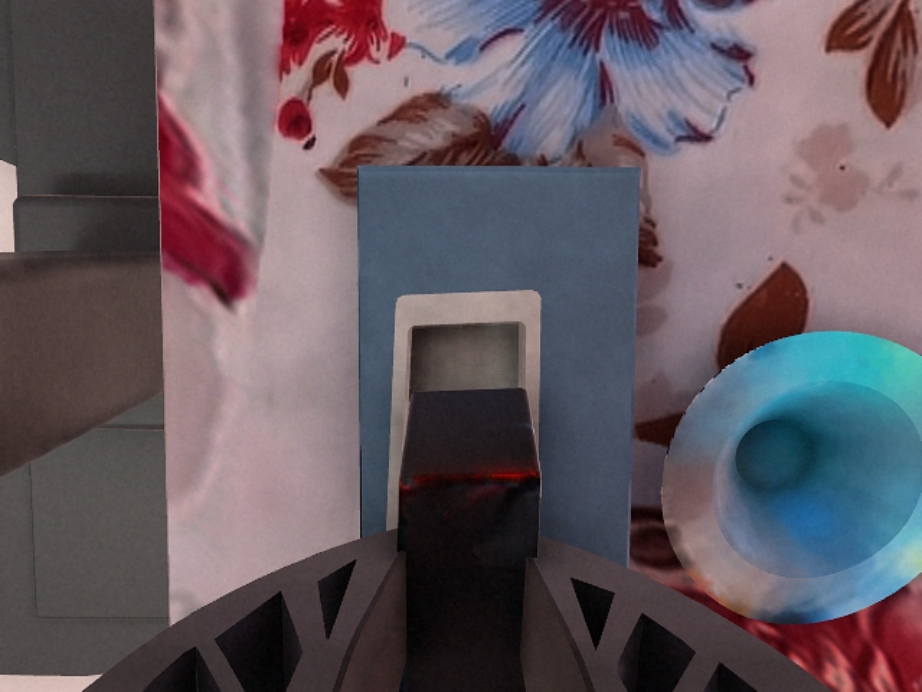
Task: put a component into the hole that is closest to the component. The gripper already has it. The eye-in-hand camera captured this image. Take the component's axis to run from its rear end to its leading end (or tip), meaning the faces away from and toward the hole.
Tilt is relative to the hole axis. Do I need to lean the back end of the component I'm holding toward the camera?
Yes.
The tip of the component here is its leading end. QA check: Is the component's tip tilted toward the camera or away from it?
The tip is tilted 14.0° toward the camera.
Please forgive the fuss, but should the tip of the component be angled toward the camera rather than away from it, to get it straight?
No
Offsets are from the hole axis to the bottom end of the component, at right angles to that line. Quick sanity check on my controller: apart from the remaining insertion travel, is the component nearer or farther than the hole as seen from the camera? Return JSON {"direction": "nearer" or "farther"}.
{"direction": "farther"}
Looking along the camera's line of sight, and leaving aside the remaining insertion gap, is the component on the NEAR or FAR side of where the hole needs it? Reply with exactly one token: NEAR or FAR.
FAR
